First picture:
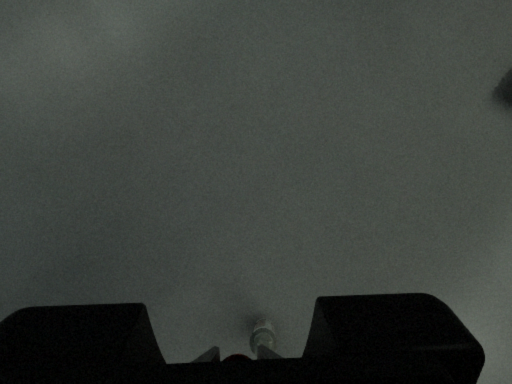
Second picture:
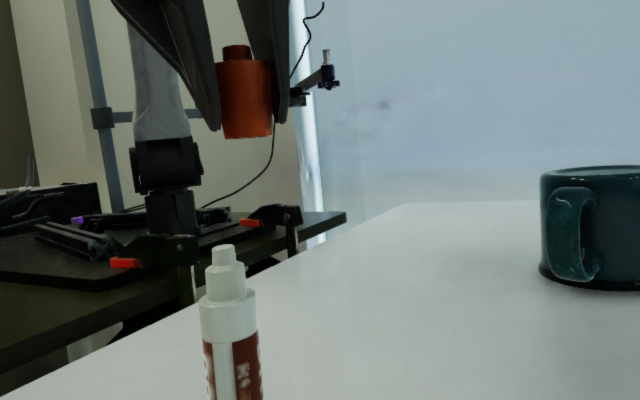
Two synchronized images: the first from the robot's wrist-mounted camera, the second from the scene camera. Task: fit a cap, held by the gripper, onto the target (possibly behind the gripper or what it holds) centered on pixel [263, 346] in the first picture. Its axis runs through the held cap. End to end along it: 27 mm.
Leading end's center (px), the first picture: (238, 370)
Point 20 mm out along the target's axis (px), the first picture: (264, 352)
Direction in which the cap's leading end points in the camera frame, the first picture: [0.01, 0.32, 0.95]
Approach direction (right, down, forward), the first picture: [0.00, 0.31, 0.95]
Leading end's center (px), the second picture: (249, 137)
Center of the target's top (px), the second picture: (222, 246)
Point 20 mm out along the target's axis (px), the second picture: (214, 179)
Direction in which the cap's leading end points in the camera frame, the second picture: [0.08, 0.99, 0.12]
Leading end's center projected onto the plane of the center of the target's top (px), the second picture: (260, 237)
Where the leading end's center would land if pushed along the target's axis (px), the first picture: (241, 358)
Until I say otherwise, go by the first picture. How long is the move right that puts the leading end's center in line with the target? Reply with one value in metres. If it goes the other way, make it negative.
0.012
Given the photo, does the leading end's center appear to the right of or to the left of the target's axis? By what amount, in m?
0.012 m left
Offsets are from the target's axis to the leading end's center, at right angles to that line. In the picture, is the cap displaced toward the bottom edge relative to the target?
Yes
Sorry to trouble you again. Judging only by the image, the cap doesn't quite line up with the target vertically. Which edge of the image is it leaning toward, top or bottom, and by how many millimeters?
Bottom, 6 mm
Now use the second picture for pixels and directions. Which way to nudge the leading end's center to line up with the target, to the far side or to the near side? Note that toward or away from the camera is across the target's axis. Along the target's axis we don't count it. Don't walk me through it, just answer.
Near side
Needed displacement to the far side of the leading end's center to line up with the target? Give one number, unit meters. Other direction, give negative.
-0.007
